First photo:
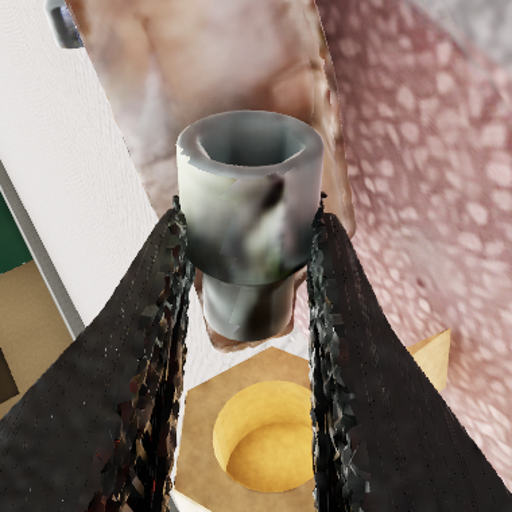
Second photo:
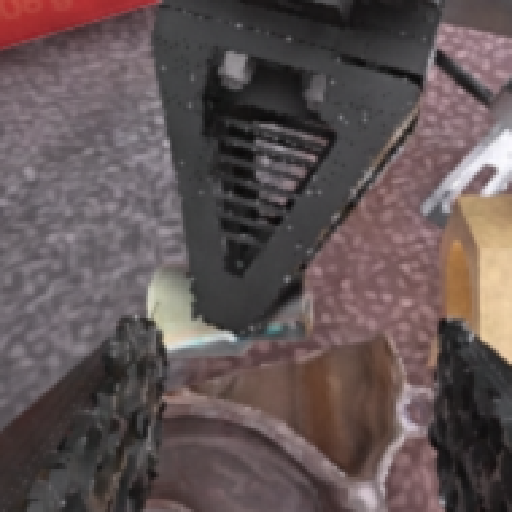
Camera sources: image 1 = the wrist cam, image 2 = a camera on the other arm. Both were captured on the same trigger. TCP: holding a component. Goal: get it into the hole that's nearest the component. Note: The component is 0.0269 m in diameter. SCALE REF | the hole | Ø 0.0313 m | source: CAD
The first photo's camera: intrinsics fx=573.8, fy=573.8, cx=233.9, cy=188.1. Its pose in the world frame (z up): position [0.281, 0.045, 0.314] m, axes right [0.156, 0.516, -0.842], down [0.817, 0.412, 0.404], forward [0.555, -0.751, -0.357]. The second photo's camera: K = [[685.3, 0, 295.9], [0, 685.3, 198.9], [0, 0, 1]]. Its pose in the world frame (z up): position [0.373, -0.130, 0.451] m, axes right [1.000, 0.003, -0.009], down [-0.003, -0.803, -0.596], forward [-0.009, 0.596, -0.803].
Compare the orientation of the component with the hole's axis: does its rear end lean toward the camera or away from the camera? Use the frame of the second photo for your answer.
away
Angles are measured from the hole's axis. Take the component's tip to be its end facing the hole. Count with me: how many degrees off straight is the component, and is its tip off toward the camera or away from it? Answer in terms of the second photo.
9 degrees, toward the camera.
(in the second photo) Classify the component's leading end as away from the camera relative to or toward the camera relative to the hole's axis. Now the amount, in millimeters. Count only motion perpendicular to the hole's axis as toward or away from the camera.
toward, 0.1 mm
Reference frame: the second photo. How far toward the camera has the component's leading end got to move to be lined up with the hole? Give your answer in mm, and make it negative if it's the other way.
-0.1
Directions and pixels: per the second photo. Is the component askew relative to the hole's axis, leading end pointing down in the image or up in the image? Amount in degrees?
up, 2 deg
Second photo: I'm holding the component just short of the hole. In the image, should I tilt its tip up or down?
Down
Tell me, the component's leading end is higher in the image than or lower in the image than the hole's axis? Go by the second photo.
lower
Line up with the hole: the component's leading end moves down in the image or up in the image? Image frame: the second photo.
up
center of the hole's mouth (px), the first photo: [272, 431]
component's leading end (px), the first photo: [247, 311]
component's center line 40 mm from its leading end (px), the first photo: [250, 151]
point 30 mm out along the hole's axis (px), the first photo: [256, 356]
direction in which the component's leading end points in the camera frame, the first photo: [0.00, 0.85, 0.53]
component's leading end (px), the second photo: [307, 304]
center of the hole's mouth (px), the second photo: [457, 296]
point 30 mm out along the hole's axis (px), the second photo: [351, 296]
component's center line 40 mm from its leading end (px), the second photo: [172, 309]
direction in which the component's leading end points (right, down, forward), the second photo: [0.99, -0.06, -0.16]
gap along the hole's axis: 42.5 mm
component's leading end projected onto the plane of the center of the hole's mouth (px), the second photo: [458, 304]
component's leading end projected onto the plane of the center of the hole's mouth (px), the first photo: [270, 423]
